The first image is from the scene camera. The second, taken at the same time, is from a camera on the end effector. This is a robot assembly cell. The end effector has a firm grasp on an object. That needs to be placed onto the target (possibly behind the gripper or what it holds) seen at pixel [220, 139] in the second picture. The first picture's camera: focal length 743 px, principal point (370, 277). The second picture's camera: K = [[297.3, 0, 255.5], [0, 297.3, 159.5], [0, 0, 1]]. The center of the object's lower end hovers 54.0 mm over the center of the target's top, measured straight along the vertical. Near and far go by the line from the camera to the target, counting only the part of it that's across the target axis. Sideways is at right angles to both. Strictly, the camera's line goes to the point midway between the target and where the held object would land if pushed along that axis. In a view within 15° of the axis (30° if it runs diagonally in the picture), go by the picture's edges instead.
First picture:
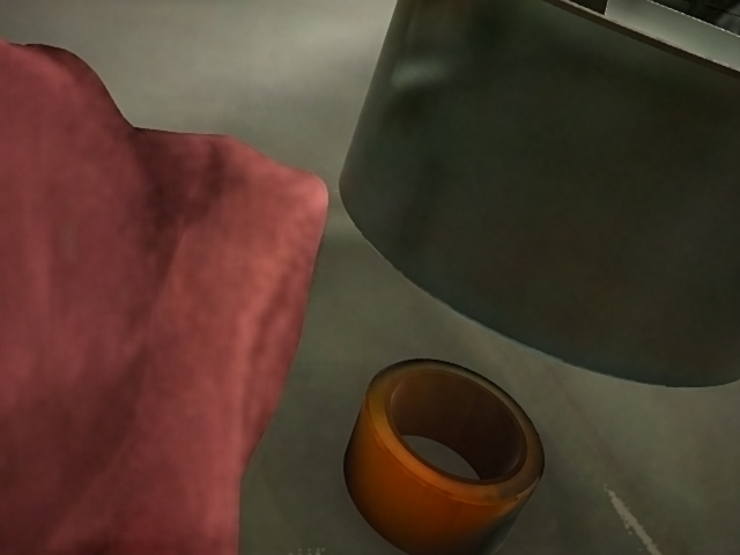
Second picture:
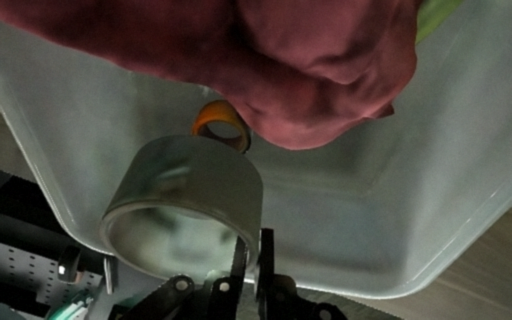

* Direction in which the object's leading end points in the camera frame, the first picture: [-0.31, 0.82, 0.47]
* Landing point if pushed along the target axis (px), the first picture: (459, 436)
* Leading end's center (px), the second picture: (198, 185)
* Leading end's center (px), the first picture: (547, 246)
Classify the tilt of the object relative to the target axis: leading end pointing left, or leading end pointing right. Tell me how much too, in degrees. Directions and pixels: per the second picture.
Left, 3°
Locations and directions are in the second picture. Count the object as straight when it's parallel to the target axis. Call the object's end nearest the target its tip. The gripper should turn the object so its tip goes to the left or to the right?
So the tip goes to the right.
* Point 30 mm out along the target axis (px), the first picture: (500, 326)
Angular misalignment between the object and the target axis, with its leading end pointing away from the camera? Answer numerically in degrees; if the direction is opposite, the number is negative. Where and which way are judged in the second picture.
-4
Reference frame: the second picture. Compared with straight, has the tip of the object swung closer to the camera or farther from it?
closer
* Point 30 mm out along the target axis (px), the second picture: (212, 164)
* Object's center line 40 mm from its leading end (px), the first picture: (646, 50)
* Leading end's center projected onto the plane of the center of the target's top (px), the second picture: (215, 137)
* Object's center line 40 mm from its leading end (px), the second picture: (182, 241)
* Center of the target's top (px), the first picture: (457, 422)
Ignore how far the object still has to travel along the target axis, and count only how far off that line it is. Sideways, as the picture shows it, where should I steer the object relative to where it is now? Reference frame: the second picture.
Further right
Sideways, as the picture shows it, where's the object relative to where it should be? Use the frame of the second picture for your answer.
Too far left
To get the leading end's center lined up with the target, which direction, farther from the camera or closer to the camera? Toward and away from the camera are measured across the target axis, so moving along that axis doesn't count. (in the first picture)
Farther
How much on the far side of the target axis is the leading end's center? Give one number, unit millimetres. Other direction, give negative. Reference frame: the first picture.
-4.0
